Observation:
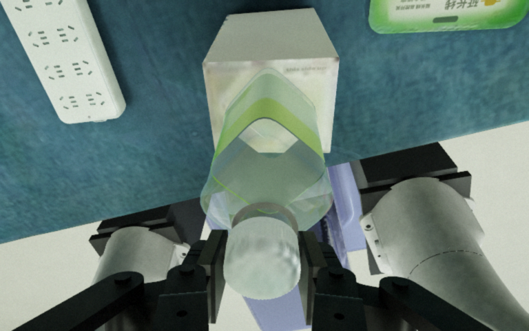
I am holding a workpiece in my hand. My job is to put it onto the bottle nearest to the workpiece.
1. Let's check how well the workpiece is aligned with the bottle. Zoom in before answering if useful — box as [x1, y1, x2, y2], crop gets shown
[190, 170, 330, 310]
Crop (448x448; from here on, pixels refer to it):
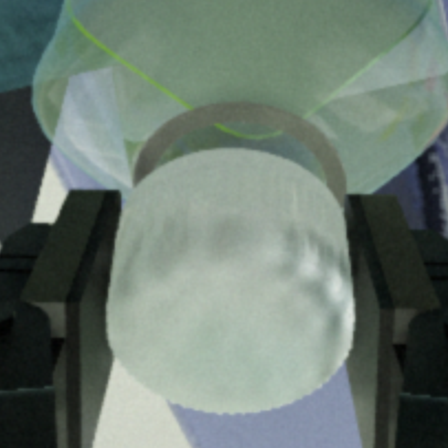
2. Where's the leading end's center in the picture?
[232, 237]
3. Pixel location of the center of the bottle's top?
[239, 190]
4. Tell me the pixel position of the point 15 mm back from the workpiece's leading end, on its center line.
[230, 319]
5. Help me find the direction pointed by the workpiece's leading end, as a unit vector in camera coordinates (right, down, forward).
[0.01, -0.50, 0.86]
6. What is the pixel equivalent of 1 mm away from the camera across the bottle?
4.9
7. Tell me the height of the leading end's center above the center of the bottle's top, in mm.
11.3 mm
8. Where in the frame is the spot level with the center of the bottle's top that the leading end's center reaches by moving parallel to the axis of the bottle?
[235, 181]
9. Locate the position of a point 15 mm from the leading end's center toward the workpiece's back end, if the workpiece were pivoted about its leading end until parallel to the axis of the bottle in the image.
[227, 323]
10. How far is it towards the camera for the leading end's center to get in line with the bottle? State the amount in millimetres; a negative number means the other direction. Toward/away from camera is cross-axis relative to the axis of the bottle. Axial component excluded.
-1.8
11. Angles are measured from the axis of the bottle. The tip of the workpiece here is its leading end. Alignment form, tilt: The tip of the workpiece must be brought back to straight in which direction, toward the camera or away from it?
The tip must be brought back 3° toward the camera.
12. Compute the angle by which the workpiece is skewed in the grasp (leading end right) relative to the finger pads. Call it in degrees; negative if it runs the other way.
0
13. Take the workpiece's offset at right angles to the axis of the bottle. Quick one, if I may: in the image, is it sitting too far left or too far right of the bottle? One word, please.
left
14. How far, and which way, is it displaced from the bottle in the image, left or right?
0.7 mm left
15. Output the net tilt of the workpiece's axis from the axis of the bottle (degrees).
3 deg
